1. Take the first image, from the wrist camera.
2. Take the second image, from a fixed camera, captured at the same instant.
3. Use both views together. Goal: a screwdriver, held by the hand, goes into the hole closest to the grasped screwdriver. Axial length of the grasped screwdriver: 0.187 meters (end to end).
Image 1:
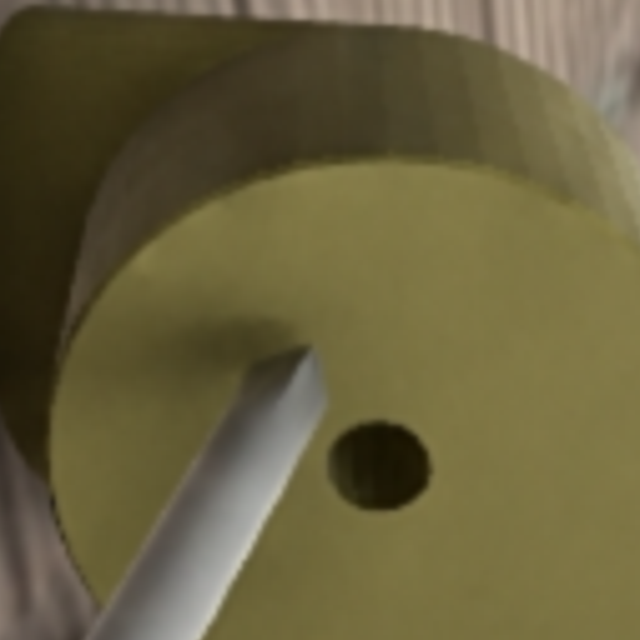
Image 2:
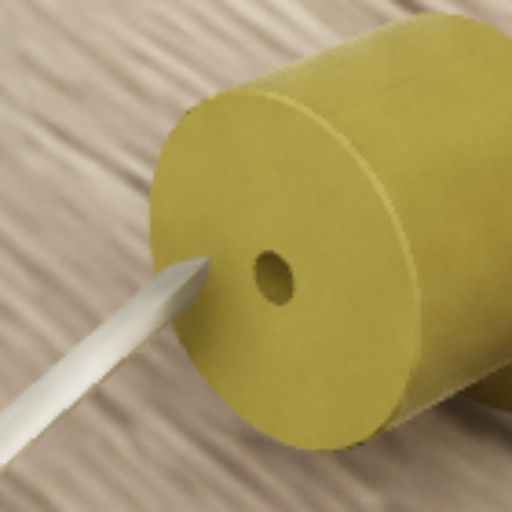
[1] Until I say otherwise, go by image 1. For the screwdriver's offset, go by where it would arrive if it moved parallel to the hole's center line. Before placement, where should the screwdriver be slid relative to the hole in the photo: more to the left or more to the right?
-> It should be slid more to the right.

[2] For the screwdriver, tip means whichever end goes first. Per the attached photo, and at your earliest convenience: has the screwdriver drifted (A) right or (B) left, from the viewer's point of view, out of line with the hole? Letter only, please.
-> B

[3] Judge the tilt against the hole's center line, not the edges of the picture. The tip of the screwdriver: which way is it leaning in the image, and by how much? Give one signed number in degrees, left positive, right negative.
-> -15°

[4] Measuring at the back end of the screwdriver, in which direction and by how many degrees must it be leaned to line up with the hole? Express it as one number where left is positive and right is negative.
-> -15°

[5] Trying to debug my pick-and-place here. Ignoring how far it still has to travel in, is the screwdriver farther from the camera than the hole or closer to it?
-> Closer

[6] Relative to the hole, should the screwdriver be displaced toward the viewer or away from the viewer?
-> Away from the viewer

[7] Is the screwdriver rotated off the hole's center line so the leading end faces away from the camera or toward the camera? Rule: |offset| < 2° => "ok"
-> toward

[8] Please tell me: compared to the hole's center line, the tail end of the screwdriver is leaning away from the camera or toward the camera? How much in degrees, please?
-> away, 7°
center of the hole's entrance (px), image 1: (378, 466)
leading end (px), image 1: (308, 352)
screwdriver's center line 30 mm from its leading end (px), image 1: (156, 619)
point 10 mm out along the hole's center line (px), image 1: (383, 536)
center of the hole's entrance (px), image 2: (274, 278)
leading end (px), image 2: (207, 261)
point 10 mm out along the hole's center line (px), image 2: (209, 309)
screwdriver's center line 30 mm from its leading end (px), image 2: (21, 424)
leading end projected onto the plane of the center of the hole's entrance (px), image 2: (215, 257)
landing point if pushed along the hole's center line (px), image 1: (307, 345)
